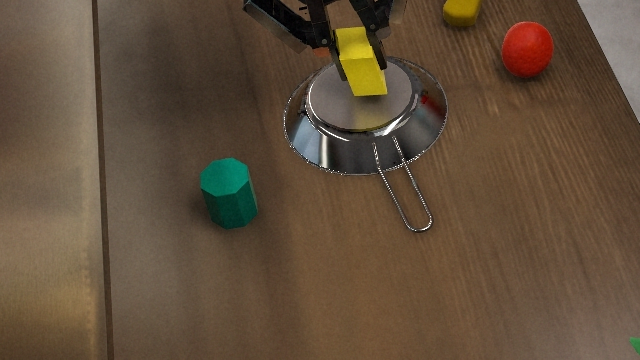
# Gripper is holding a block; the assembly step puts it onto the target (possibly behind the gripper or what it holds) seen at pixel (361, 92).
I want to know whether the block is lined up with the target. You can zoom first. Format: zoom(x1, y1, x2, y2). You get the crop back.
zoom(250, 0, 480, 230)
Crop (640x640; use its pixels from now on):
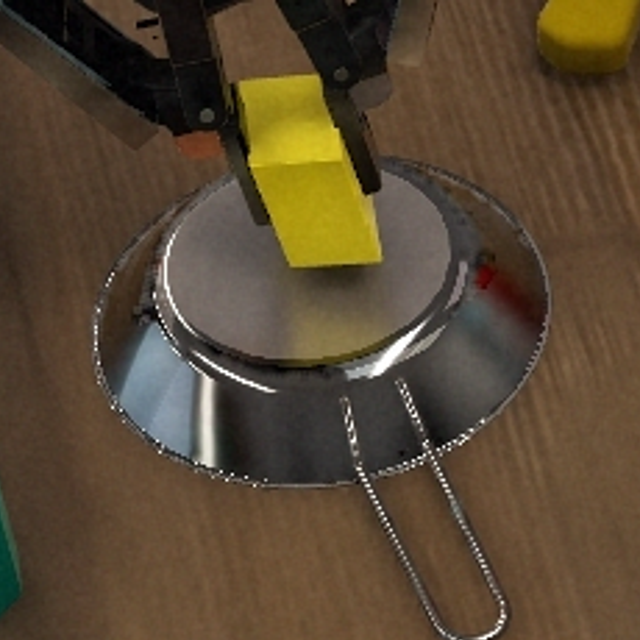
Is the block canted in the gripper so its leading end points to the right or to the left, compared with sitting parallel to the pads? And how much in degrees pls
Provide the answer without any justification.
0 deg
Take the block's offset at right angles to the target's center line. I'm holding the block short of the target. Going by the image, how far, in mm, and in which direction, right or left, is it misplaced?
7.0 mm, right
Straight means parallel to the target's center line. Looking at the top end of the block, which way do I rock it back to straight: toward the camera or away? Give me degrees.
Toward the camera, 4°
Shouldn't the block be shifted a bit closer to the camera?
Yes
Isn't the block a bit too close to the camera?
No
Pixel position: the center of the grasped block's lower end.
(330, 222)
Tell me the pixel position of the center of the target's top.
(310, 256)
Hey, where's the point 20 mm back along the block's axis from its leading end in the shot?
(310, 171)
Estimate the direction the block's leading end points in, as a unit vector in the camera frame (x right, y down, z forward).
[0.31, 0.66, 0.68]
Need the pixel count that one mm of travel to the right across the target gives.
3.4
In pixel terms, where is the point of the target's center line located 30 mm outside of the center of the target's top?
(299, 182)
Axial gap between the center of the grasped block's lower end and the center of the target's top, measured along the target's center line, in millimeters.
10.3 mm
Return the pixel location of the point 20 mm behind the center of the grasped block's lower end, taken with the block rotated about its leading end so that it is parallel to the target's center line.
(323, 171)
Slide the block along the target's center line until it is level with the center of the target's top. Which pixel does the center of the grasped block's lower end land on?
(333, 247)
